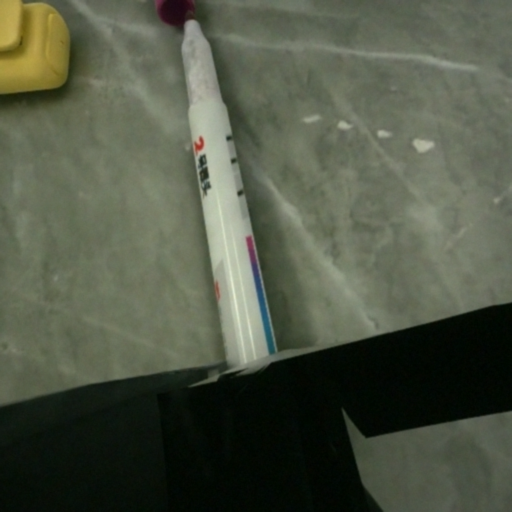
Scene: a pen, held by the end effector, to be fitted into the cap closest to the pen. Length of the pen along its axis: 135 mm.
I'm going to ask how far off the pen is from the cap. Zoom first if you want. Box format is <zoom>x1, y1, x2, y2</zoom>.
<zoom>110, 0, 270, 160</zoom>
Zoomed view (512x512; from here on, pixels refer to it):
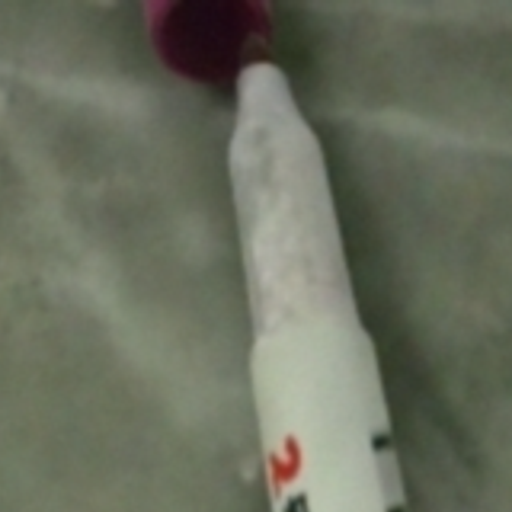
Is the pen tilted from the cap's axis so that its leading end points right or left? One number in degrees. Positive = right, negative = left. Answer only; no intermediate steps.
1
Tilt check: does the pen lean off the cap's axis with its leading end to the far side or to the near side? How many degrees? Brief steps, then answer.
If it were straight, the pen would be seen about 46° from end-on
It's seen about 38° from end-on
Its back end leans 46 - 38 = 8° to the near side, so its leading end points to the far side
Answer: 8° to the far side
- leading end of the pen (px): [253, 38]
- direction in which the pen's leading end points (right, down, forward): [-0.19, -0.93, 0.31]
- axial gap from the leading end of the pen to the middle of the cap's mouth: 0.9 mm
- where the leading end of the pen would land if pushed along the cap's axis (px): [251, 30]
